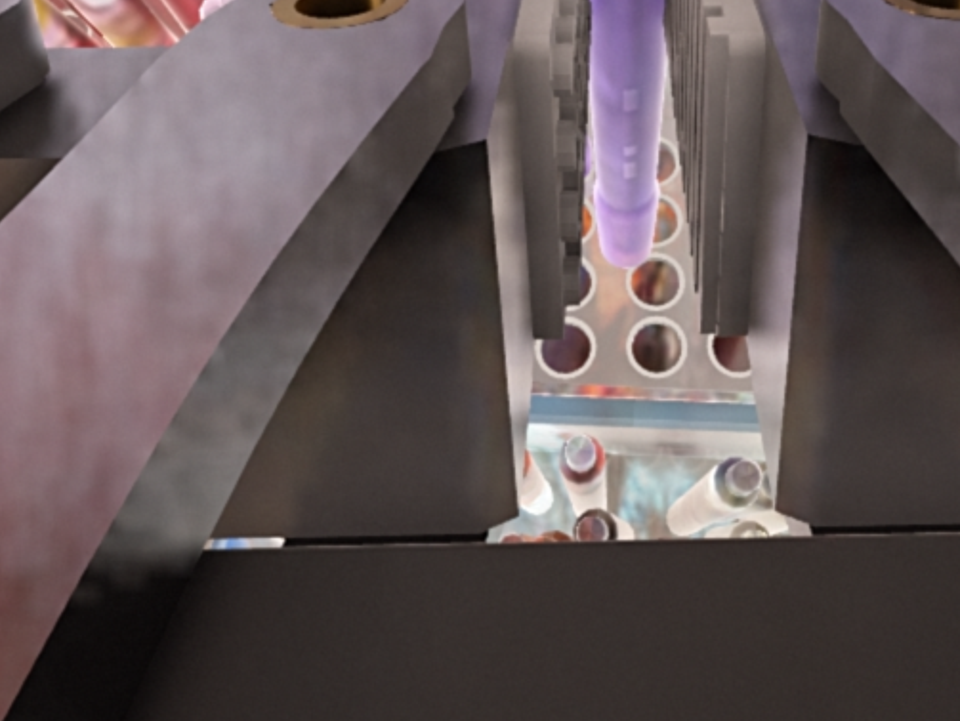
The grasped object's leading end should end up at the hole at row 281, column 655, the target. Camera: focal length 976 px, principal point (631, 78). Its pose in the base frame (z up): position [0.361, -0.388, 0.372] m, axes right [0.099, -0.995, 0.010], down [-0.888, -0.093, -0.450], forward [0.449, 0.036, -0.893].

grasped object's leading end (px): (626, 265)
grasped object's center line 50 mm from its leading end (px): (626, 179)
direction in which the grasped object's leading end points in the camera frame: [-0.01, 0.46, 0.89]
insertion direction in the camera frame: [-0.01, 0.45, 0.89]
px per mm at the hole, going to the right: 4.3
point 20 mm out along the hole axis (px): (658, 256)
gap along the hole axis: 22.7 mm
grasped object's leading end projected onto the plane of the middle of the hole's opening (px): (625, 293)
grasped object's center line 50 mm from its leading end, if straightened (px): (627, 181)
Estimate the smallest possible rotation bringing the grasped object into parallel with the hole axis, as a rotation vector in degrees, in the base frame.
[0, 0, 0]
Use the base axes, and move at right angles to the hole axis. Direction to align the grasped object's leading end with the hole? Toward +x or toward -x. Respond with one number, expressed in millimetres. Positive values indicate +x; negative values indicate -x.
3.5
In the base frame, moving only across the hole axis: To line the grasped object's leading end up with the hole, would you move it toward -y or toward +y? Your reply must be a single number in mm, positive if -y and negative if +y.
6.6
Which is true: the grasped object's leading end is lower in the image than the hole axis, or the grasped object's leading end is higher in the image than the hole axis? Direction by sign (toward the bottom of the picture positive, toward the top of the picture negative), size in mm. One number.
2.8
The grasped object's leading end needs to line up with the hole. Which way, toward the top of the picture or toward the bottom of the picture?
up
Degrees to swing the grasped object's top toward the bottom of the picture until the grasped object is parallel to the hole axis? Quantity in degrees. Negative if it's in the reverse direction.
0
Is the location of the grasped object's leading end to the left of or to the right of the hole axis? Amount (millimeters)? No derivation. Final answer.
left, 6.9 mm
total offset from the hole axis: 7.5 mm
